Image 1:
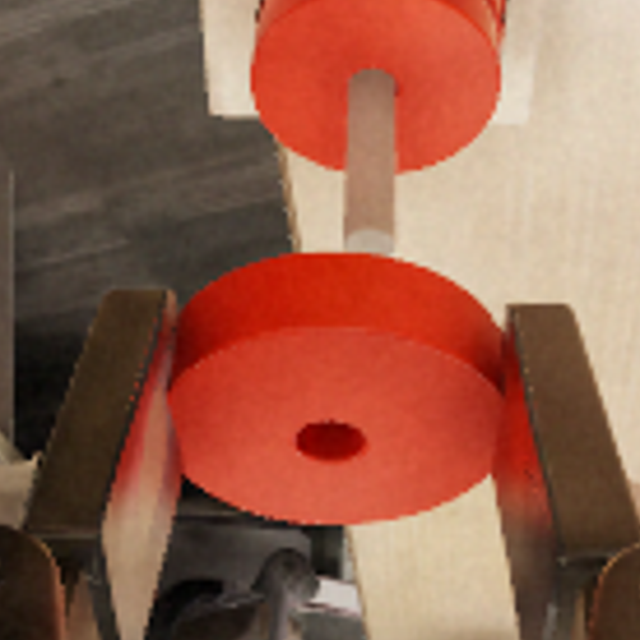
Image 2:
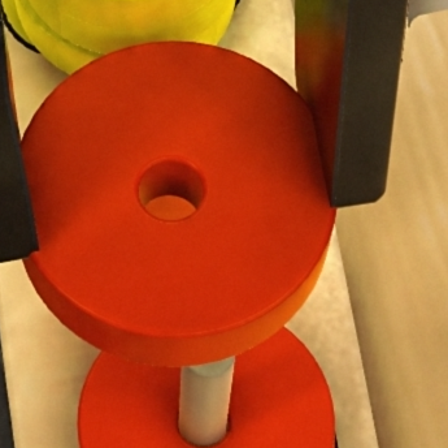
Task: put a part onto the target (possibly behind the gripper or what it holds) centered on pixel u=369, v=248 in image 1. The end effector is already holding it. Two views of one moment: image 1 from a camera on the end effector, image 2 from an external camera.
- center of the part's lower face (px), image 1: (336, 362)
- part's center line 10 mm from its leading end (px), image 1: (335, 437)
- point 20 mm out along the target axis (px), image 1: (368, 374)
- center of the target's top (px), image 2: (208, 350)
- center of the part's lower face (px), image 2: (173, 220)
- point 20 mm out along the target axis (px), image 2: (214, 295)
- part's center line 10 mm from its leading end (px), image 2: (175, 184)
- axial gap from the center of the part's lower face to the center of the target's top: 24.5 mm
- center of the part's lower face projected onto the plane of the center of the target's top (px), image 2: (170, 294)
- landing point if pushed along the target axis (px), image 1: (341, 202)
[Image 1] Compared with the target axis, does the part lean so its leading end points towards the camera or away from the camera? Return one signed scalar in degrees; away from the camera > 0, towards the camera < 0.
1.1
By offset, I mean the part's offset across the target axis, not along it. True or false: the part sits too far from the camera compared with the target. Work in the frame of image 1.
False
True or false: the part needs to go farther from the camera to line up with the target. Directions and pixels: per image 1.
True
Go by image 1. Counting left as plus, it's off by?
3.6 mm
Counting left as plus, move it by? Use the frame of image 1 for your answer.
-3.6 mm
